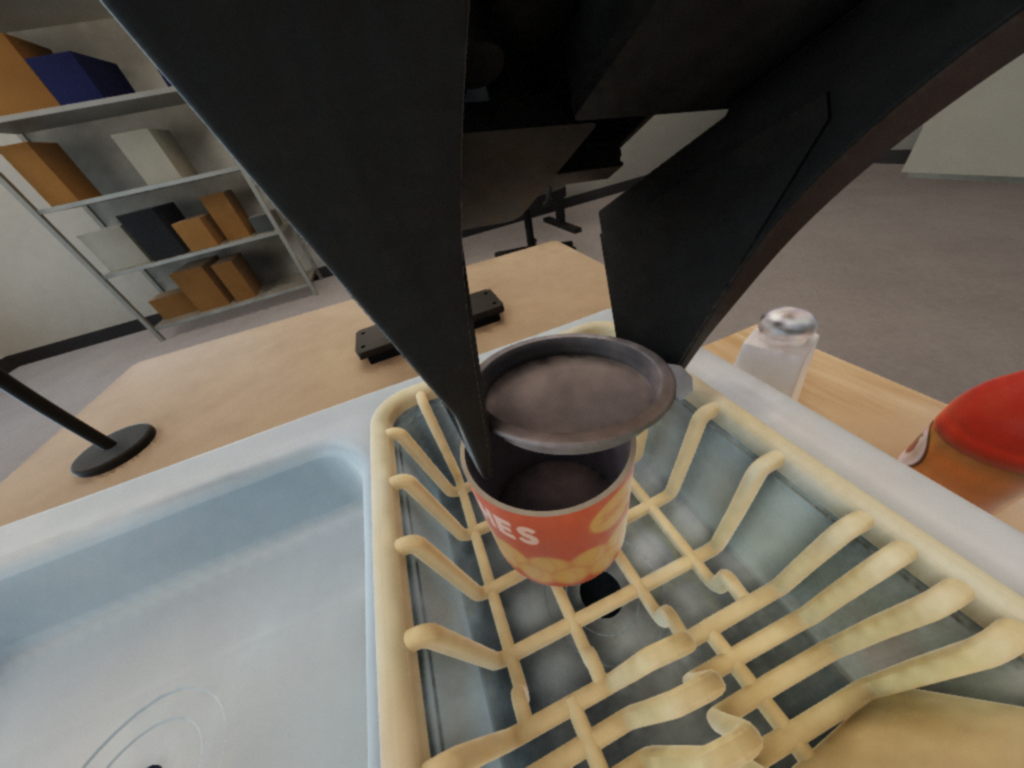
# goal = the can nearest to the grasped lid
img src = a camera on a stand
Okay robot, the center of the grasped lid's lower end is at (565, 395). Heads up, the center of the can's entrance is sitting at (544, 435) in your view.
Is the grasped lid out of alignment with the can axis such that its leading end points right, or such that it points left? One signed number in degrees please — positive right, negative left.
-2
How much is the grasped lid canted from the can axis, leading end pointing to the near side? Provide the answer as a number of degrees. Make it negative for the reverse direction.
+7
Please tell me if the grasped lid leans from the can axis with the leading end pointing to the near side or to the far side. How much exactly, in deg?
Near side, 7°
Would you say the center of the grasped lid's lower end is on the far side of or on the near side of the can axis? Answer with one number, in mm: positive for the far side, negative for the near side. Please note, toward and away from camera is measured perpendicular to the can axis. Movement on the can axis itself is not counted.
+5.4
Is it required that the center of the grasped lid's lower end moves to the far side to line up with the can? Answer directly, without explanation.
No
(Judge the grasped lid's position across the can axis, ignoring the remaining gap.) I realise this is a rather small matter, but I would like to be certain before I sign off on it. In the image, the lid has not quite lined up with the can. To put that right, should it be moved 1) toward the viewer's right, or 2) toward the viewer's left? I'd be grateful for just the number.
2
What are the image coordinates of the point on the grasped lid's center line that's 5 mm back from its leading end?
(565, 382)
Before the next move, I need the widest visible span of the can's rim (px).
166 px
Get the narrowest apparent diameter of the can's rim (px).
128 px
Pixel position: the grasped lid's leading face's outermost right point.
(652, 387)
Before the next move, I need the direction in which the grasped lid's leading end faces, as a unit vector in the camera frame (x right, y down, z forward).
[0.13, 0.84, 0.53]
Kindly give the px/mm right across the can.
2.8
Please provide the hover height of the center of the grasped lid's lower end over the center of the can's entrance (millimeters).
13.3 mm
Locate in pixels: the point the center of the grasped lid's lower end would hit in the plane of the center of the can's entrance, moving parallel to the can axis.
(568, 421)
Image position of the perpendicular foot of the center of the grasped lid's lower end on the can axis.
(540, 409)
